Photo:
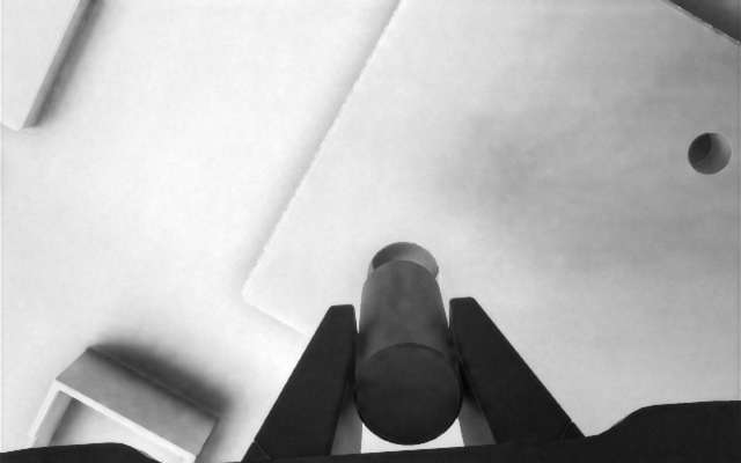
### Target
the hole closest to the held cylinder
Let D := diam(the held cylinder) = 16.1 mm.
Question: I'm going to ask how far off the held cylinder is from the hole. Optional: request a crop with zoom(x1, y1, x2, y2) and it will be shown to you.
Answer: zoom(290, 120, 560, 390)
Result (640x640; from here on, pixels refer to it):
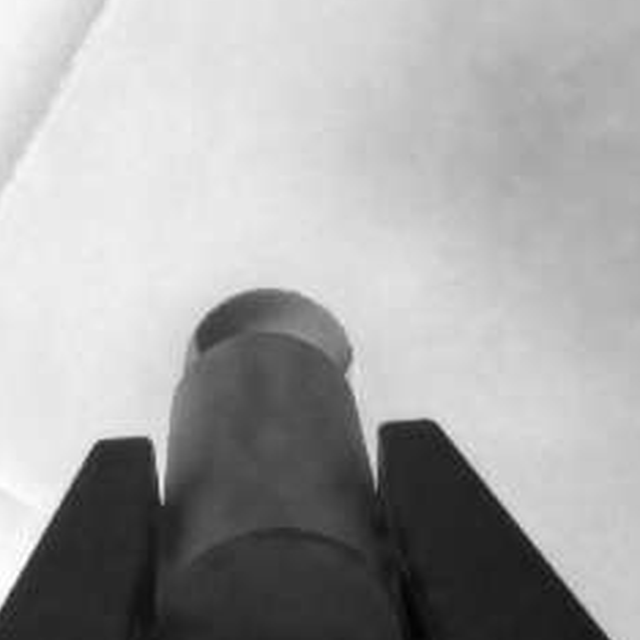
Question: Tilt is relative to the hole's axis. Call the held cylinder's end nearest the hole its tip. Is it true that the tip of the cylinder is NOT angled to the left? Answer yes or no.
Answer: no
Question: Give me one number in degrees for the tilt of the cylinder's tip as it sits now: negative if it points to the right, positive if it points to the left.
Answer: +3.6°
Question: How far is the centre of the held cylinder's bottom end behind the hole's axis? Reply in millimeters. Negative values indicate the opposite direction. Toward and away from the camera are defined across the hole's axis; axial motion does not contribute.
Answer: -3.2
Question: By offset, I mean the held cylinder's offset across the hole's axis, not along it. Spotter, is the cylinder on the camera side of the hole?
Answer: Yes
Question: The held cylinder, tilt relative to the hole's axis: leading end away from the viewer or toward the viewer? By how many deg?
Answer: away, 1.3°
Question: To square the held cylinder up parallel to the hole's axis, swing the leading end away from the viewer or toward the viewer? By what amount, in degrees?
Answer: toward, 1.3°
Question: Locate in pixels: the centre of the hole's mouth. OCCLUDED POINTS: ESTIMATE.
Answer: (270, 372)
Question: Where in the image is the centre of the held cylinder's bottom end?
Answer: (263, 421)
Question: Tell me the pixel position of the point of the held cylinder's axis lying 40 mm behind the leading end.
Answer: (276, 598)
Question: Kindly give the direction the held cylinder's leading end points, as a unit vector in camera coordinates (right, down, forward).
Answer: [0.01, -0.22, 0.98]
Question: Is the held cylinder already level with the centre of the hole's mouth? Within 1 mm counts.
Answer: no
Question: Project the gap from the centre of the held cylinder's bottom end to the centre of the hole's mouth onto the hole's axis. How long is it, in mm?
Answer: 25.7 mm
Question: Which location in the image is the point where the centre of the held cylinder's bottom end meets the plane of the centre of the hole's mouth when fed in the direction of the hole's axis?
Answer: (274, 341)
